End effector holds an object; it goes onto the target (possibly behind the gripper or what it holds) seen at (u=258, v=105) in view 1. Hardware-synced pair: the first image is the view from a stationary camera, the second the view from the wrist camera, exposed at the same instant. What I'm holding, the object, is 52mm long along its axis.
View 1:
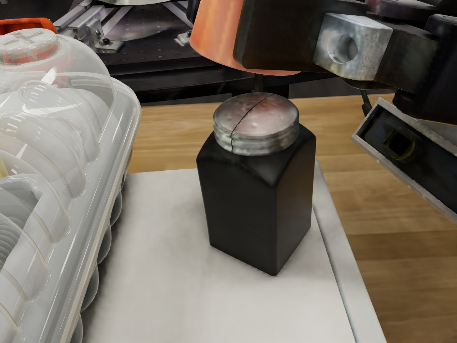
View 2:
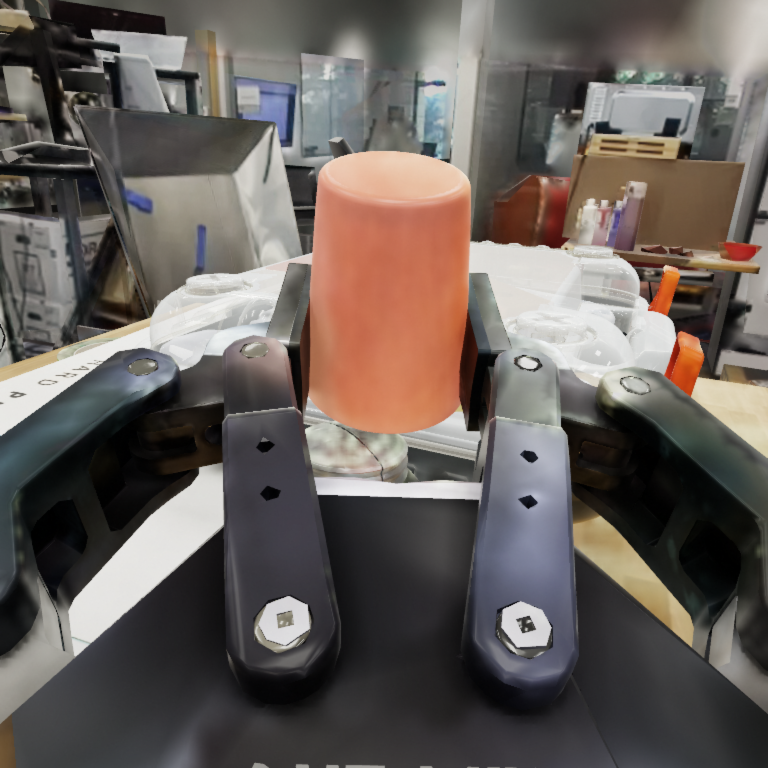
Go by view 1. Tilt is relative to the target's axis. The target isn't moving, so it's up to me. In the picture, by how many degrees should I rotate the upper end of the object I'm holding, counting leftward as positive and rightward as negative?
15°

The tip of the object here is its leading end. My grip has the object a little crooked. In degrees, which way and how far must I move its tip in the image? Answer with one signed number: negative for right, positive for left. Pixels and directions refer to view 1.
-15°

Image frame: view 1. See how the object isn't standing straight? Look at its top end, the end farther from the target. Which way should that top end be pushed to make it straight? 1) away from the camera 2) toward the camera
2

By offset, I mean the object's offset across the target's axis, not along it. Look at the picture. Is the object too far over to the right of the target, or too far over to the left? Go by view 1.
left

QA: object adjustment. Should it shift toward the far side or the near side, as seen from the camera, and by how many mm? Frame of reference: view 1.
Near side, 7.6 mm
